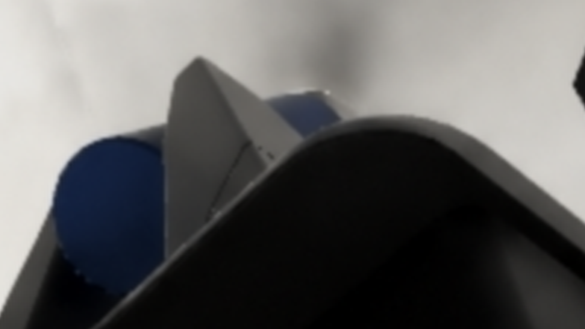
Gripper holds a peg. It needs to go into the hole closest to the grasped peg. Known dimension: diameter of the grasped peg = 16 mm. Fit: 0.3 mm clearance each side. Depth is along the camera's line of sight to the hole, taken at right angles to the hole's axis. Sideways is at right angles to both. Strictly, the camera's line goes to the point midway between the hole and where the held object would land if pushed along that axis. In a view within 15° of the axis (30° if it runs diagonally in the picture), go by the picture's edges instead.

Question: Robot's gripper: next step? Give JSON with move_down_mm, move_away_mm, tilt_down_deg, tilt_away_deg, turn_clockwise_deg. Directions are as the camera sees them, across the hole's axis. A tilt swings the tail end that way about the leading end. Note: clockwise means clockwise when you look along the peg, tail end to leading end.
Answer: {"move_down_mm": 0.7, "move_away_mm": 2.0, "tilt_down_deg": 4, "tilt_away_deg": 2, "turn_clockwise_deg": 0}

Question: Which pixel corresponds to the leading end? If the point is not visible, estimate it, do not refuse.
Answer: (297, 154)

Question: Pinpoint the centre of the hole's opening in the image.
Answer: (313, 150)

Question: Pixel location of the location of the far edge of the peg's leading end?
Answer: (248, 182)

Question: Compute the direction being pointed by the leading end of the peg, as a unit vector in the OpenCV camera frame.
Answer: [0.36, -0.11, 0.93]

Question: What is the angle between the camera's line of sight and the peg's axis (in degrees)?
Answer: 22

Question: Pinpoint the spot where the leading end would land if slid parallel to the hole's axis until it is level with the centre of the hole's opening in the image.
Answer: (322, 139)

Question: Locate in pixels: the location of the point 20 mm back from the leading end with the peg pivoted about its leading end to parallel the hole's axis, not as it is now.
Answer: (238, 187)

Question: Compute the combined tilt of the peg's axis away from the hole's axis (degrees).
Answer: 4
